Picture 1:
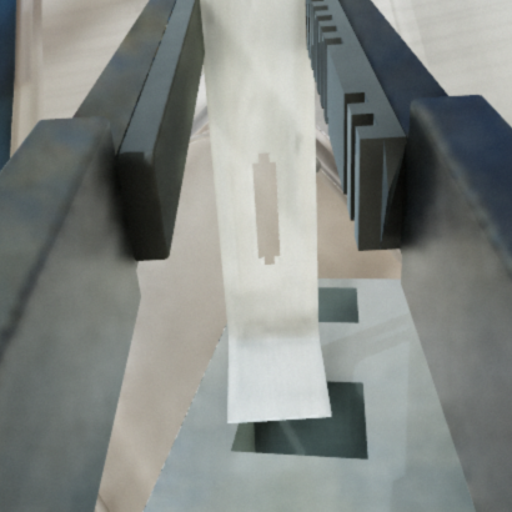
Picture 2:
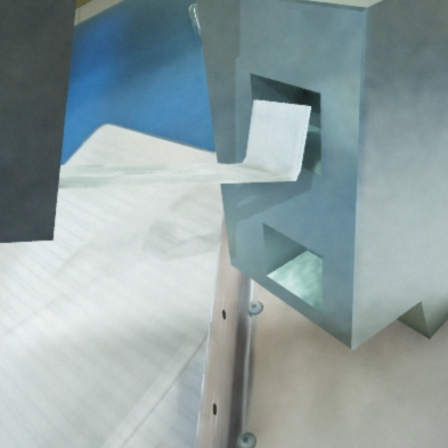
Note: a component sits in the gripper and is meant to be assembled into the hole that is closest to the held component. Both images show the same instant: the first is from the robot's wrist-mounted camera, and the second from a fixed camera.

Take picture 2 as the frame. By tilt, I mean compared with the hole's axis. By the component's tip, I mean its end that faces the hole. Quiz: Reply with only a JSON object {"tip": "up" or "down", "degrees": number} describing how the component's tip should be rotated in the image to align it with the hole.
{"tip": "up", "degrees": 21.4}
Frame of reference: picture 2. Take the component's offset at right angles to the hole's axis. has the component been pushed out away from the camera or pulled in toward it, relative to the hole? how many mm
pulled in toward the camera, 4 mm
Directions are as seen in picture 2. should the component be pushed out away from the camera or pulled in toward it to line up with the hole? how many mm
pushed out away from the camera, 4 mm
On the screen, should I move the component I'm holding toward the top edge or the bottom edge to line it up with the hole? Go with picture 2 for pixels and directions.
top
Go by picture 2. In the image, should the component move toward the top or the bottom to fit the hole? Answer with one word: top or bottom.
top
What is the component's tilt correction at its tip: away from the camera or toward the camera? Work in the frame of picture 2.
The tip needs 11.7° toward the camera.
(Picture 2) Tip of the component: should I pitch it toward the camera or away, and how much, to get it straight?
Toward, 11.7°
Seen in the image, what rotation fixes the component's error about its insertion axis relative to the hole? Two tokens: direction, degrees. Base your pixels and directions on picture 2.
clockwise 9.4
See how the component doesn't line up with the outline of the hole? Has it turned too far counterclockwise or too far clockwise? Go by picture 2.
counterclockwise
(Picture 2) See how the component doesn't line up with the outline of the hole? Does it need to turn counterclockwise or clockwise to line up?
clockwise
